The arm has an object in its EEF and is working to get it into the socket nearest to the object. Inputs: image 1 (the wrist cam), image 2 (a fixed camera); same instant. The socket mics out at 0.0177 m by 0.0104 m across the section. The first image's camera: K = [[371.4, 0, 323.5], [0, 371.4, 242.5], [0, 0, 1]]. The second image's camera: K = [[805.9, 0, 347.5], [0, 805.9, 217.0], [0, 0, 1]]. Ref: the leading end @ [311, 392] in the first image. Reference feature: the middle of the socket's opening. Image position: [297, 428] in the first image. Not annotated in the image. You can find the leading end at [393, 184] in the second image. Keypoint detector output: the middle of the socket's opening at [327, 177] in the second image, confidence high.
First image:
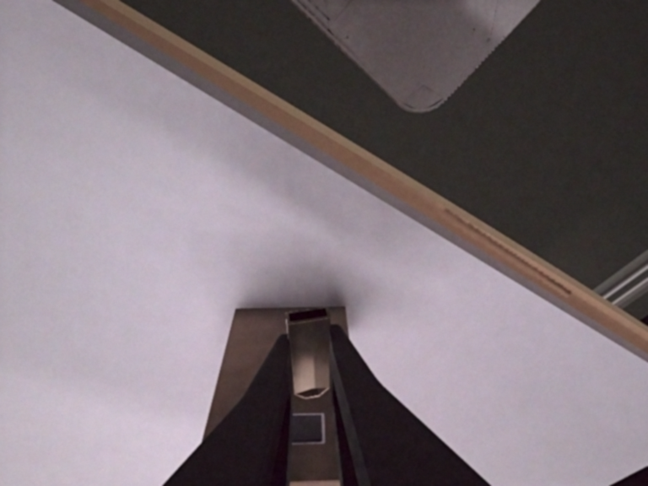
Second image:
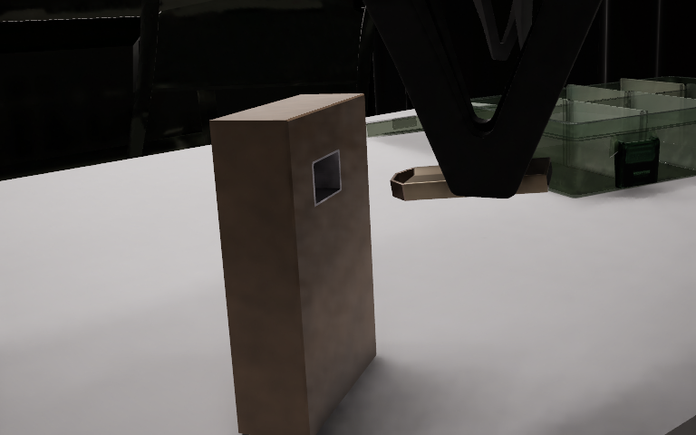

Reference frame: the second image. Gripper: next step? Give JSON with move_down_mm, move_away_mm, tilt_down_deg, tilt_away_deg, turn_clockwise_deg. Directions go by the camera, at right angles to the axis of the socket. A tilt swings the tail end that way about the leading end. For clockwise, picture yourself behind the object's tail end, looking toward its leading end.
{"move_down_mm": -1.6, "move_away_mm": 5.2, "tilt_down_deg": 5, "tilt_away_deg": 1, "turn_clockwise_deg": 9}

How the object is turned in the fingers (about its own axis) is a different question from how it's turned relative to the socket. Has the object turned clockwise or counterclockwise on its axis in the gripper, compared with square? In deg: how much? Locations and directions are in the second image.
Counterclockwise, 8°
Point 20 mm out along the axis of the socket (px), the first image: [295, 392]
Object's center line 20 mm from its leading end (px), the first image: [309, 354]
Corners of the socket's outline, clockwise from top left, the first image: [273, 415], [321, 414], [322, 442], [271, 443]
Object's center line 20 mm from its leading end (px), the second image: [474, 179]
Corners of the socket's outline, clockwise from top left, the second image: [313, 163], [338, 151], [340, 189], [315, 204]
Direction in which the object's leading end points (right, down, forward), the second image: [-0.93, 0.05, 0.35]
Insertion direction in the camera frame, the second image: [-0.94, -0.04, 0.34]
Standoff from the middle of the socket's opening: 19.6 mm
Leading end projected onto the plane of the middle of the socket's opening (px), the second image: [319, 183]
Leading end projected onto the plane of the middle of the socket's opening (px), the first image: [312, 426]

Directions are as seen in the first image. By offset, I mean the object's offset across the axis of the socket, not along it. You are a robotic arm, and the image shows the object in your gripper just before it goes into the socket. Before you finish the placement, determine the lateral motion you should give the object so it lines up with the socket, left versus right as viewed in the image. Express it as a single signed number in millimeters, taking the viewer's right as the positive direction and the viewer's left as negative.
-5.4 mm

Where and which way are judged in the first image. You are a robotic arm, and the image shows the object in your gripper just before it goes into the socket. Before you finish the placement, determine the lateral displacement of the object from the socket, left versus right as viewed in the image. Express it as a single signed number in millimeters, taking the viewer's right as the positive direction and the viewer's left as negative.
+5.4 mm
